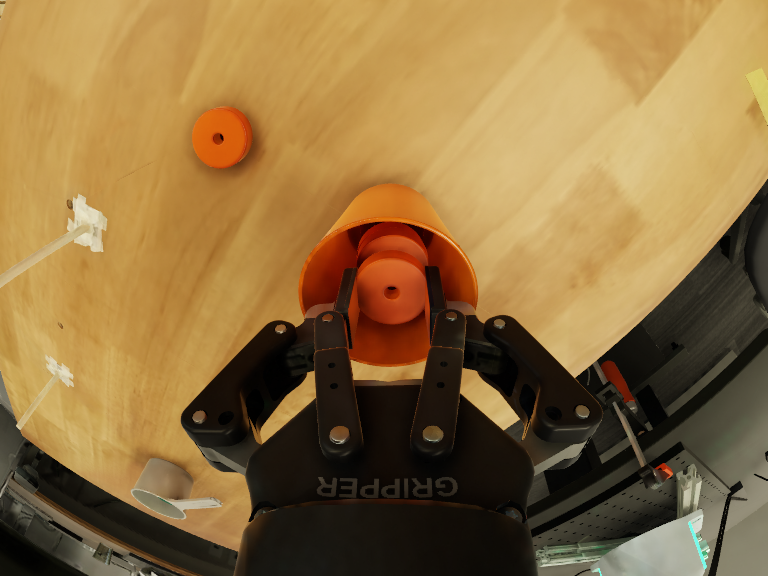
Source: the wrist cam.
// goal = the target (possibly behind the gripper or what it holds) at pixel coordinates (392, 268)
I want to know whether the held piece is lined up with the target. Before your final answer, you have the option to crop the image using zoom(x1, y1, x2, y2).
zoom(330, 200, 460, 330)
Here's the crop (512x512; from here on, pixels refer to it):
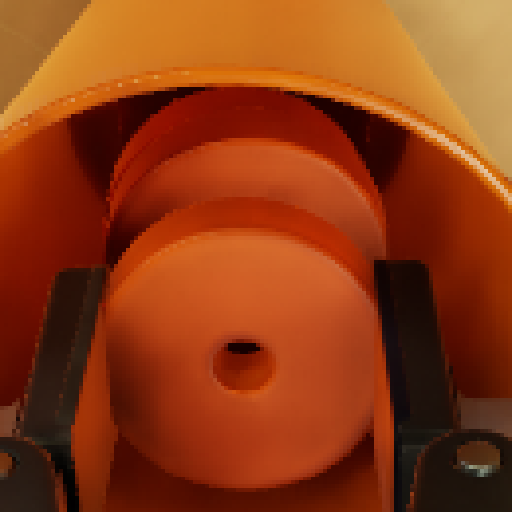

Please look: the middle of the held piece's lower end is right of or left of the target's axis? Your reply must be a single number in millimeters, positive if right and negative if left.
-0.2

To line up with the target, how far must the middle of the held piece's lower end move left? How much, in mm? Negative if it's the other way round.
-0.2

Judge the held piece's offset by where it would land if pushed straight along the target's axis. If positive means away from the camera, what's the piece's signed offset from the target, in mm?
+6.7 mm

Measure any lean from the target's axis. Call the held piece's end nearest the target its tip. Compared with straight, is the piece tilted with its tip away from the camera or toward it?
It's tilted with its tip away from the camera.

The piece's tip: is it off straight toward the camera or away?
Away, by 4°.

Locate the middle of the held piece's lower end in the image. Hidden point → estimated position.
[244, 328]

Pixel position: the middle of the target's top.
[247, 270]

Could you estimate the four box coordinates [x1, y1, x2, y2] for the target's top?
[102, 139, 390, 389]

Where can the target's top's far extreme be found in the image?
[245, 390]

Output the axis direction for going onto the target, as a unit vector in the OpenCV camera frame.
[0.03, -0.54, 0.84]

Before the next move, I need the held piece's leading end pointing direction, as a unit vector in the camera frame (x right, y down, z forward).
[0.03, -0.48, 0.88]

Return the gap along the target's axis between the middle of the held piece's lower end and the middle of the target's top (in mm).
3.3 mm

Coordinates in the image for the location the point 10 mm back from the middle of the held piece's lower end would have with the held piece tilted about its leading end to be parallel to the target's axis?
[243, 372]

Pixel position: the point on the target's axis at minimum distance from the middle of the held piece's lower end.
[246, 283]
